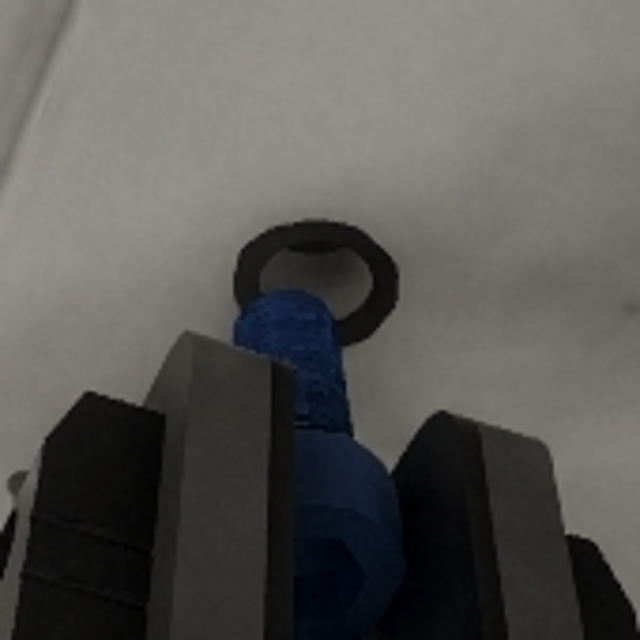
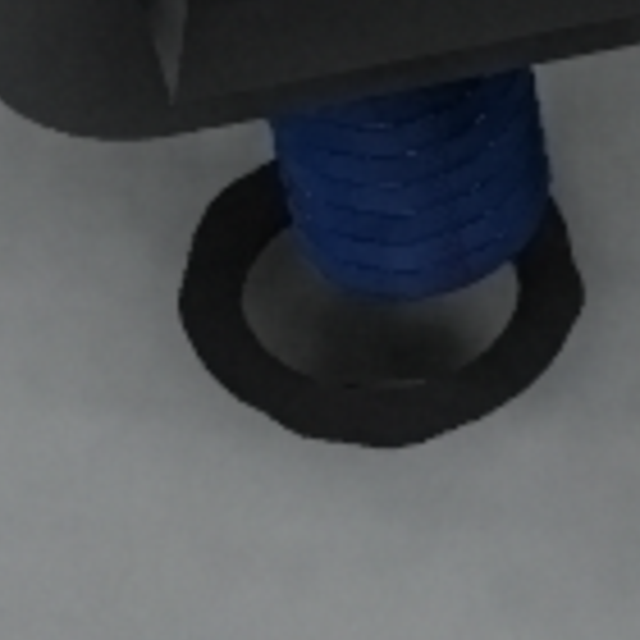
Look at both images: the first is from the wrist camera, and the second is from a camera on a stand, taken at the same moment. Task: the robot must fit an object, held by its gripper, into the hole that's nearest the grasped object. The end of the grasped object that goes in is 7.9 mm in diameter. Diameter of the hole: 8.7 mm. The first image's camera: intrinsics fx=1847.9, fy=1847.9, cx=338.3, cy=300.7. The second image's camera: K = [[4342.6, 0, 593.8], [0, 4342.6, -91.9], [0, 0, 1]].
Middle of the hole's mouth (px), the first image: [316, 286]
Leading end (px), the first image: [284, 334]
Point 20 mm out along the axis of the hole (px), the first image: [320, 465]
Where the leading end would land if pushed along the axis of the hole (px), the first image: [284, 286]
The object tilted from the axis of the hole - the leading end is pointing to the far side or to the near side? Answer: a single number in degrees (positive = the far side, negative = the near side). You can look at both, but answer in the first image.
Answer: 5
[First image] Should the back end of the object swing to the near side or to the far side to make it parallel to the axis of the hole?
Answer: Far side
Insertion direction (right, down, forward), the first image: [-0.03, -0.62, 0.79]
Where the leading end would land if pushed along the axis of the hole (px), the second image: [427, 326]
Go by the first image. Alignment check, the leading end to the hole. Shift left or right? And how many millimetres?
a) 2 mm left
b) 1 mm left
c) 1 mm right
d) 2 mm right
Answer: d
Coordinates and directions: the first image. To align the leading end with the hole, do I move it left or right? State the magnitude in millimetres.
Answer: Right, 2 mm
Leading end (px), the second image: [422, 202]
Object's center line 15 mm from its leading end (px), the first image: [297, 456]
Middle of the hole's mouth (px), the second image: [379, 281]
